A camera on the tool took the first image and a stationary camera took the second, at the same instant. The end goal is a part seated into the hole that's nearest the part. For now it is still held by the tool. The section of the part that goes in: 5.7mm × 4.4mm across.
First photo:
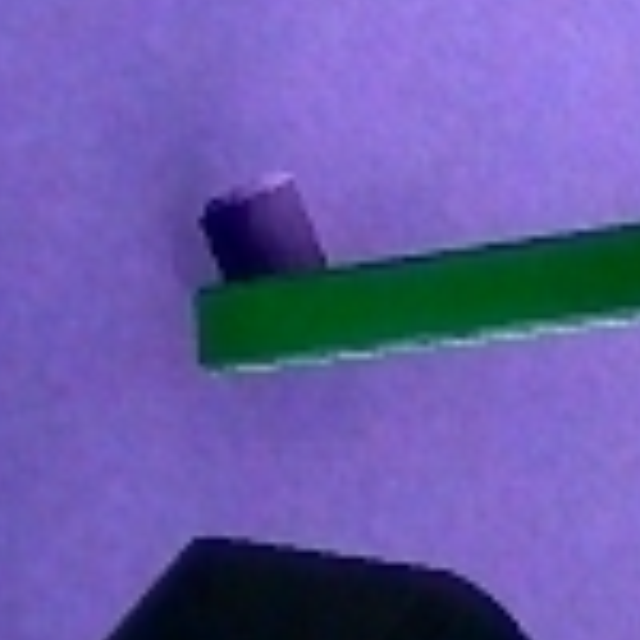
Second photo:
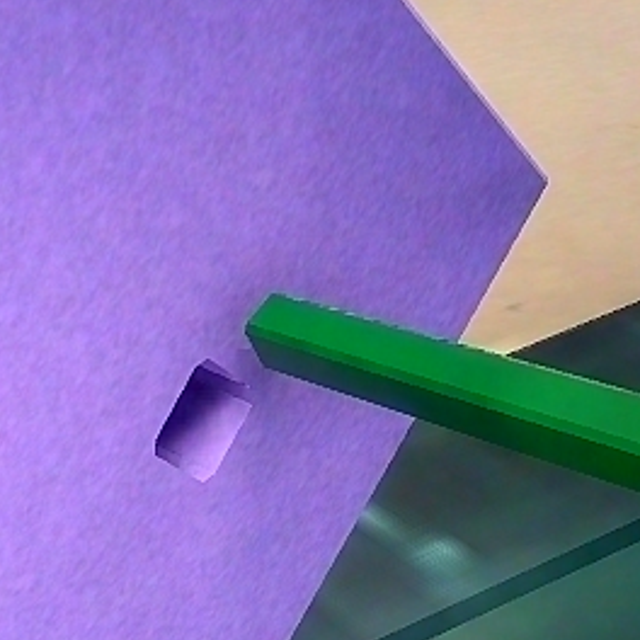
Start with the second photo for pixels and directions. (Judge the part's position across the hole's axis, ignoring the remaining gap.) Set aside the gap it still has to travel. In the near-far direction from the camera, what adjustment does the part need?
Move it farther from the camera.
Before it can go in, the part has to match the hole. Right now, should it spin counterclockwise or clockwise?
counterclockwise
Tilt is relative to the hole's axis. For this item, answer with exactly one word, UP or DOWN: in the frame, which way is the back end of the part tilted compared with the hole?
UP
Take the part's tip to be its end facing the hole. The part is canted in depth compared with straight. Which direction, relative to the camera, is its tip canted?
Away from the camera
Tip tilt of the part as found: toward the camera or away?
As found, the tip is tilted 8° away from the camera.
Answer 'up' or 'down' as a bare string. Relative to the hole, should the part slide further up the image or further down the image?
down
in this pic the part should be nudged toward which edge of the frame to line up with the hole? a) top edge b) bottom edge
b
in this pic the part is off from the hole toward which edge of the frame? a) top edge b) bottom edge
a
